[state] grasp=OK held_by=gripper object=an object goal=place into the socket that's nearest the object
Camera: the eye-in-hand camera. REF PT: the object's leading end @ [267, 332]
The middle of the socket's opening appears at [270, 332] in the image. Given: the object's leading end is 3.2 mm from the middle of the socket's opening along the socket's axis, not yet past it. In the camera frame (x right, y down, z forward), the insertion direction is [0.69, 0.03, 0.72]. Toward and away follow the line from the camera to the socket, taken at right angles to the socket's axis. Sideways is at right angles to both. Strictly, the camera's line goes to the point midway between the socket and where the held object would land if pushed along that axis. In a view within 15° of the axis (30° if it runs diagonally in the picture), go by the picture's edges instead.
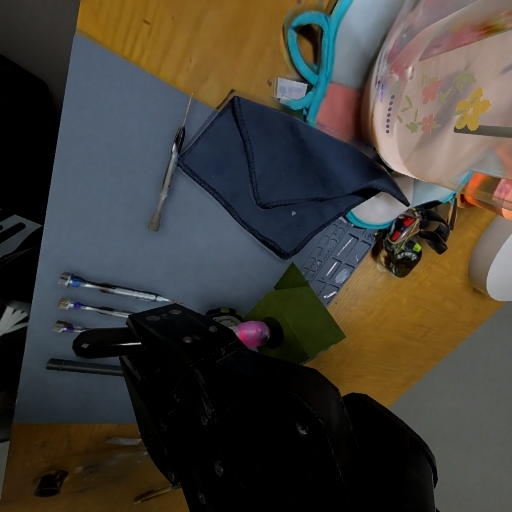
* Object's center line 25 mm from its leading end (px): [236, 334]
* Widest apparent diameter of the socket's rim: 34 px
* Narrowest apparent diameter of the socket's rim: 24 px
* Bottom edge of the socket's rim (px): [275, 349]
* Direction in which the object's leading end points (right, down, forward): [0.79, 0.15, 0.60]
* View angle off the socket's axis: 42°
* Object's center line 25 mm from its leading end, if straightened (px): [240, 341]
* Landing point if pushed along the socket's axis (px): [270, 331]
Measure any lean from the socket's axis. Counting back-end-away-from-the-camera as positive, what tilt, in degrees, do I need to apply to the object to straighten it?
-5 degrees
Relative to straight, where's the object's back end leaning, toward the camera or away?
It's leaning away from the camera.
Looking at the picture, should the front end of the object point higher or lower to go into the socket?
higher
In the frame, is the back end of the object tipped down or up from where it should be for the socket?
up
